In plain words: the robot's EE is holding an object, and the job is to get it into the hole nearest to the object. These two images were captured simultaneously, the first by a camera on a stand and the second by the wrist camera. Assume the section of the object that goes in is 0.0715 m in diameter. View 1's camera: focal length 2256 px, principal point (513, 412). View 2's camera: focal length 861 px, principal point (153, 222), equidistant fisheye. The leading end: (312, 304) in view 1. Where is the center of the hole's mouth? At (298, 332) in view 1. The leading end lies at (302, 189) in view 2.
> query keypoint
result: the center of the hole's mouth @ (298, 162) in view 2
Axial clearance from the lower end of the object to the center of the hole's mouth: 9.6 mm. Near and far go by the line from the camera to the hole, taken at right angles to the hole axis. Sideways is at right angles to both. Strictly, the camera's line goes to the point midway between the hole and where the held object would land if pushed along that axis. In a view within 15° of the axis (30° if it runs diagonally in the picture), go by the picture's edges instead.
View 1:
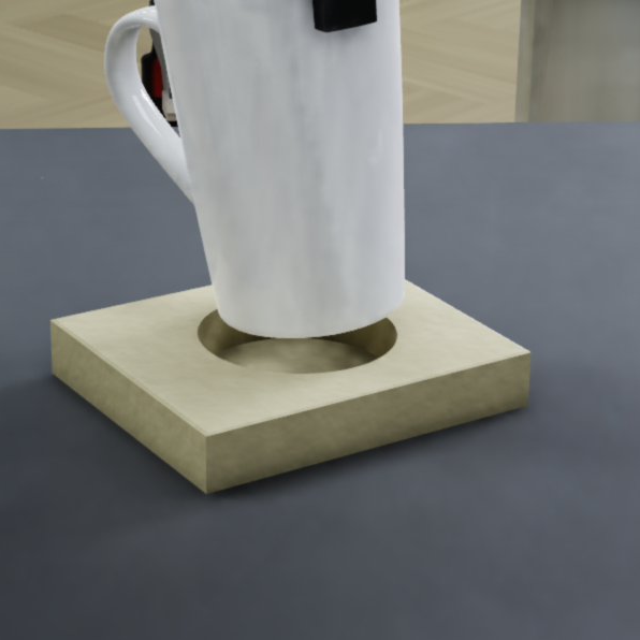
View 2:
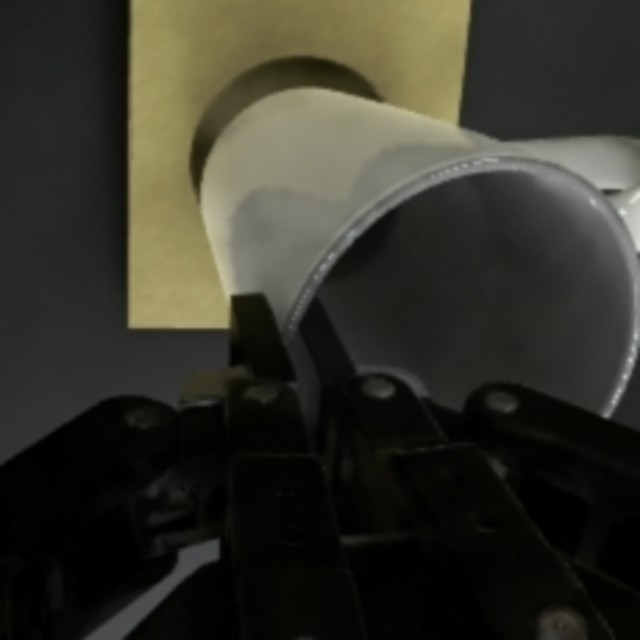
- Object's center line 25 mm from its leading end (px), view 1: (305, 239)
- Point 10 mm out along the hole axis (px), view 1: (298, 306)
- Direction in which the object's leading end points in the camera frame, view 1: [0.07, 0.91, 0.40]
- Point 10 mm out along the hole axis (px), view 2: (303, 172)
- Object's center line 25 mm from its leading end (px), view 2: (324, 212)
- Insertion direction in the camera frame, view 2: [-0.02, -0.38, 0.92]
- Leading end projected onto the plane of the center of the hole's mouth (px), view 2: (297, 179)
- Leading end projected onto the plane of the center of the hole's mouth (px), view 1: (312, 328)
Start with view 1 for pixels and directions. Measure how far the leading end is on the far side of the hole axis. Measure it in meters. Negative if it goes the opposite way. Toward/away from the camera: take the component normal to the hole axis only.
0.0035
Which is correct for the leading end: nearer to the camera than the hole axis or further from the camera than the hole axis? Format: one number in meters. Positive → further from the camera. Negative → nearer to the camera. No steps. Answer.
0.0035
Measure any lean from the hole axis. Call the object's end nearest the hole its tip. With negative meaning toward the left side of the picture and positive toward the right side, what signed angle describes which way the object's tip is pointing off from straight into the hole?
+7°
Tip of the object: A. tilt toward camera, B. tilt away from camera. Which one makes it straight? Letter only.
B
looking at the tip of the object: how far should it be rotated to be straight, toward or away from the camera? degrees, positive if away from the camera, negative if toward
+2°
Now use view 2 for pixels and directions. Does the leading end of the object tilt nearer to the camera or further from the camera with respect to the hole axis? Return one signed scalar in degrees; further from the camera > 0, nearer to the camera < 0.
1
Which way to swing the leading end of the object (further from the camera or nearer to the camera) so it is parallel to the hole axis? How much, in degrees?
1° nearer
